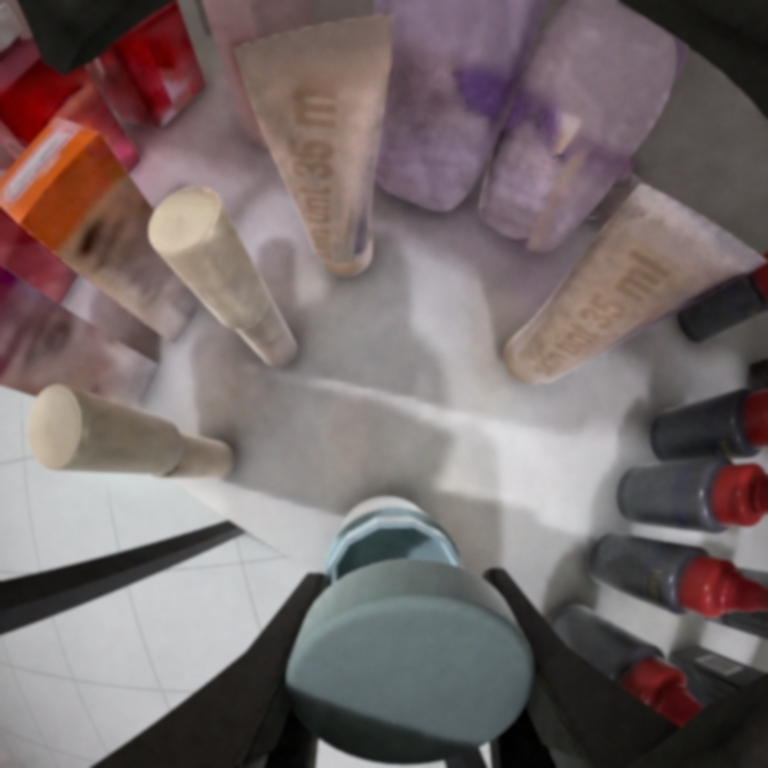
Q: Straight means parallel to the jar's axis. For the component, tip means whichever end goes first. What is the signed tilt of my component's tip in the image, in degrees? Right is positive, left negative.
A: 5.3°
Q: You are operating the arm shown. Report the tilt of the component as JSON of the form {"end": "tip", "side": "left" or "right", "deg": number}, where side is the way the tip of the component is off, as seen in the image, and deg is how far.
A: {"end": "tip", "side": "right", "deg": 5.3}
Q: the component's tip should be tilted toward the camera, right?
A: no
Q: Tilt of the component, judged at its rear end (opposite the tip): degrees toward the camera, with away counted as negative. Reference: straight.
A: -10.6°
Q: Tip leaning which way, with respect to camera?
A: Toward the camera.
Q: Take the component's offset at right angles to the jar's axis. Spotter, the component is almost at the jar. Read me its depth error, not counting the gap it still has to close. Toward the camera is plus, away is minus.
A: -6 mm
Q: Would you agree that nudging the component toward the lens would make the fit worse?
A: No
